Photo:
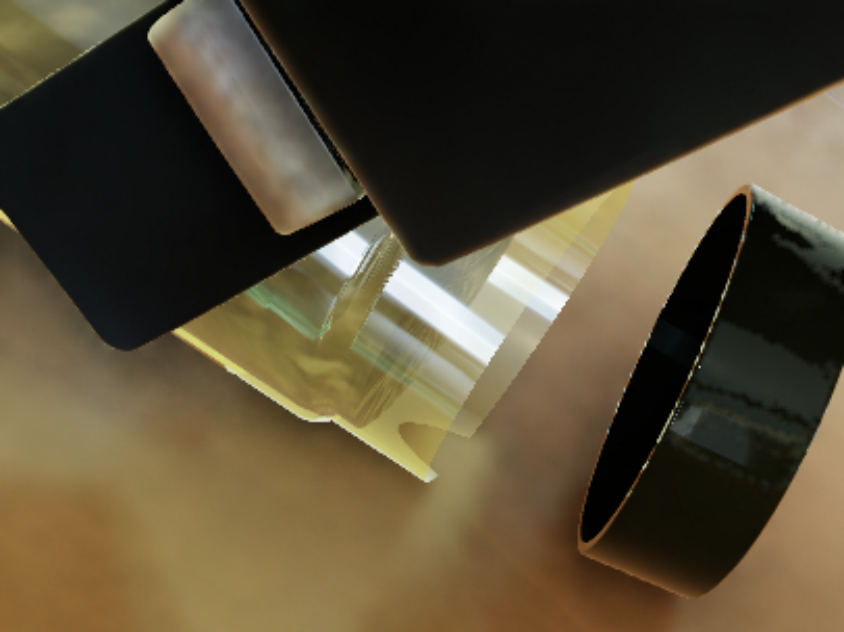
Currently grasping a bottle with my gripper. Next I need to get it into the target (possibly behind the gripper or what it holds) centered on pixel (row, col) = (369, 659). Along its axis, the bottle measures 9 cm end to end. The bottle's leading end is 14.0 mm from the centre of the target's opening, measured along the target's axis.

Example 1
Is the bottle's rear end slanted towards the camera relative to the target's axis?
No
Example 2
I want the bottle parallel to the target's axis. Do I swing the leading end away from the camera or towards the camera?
Away
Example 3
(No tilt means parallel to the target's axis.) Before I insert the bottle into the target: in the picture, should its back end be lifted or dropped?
Dropped
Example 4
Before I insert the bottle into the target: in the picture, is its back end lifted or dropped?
Lifted
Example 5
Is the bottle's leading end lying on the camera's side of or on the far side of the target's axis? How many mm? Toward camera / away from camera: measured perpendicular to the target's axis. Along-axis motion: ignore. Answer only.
Far side, 1.4 mm
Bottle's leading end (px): (531, 329)
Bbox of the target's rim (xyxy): [580, 193, 748, 542]
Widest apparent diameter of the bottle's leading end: 372 px
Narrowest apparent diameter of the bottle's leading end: 31 px
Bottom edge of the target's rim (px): (581, 541)
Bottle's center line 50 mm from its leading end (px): (112, 38)
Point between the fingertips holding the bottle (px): (184, 169)
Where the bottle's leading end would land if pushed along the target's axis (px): (649, 385)
